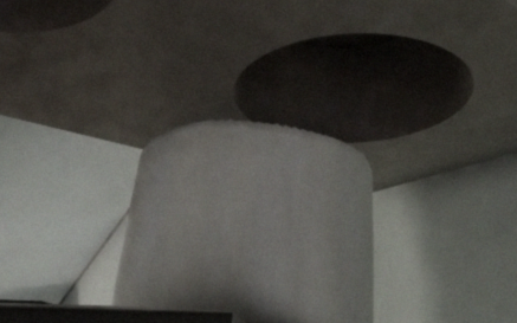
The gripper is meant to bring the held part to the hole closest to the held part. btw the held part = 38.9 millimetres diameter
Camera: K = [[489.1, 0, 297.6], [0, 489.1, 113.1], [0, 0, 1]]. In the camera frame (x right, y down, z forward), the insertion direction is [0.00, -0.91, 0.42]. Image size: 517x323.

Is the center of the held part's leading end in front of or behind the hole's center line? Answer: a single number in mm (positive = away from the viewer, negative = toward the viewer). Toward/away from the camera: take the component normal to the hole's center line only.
5.5
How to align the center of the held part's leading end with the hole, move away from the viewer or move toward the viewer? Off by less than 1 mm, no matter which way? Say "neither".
Toward
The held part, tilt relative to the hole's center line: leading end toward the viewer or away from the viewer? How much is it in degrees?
2 degrees toward
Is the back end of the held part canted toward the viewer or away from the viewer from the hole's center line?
Away
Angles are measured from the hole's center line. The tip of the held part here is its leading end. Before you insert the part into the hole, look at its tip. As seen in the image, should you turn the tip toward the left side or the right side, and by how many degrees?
The left side, 3 degrees
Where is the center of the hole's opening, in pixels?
(351, 100)
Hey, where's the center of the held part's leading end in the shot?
(259, 156)
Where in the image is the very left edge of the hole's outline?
(233, 101)
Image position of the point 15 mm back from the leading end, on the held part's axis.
(251, 247)
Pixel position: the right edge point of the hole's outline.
(471, 98)
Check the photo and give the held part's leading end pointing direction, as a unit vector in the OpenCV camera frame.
[0.06, -0.92, 0.38]
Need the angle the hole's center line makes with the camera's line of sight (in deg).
64
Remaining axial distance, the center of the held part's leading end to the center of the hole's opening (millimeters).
7.9 mm
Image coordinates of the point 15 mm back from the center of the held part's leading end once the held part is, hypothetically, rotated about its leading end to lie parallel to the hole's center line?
(257, 246)
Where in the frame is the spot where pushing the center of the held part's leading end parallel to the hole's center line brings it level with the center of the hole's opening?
(261, 114)
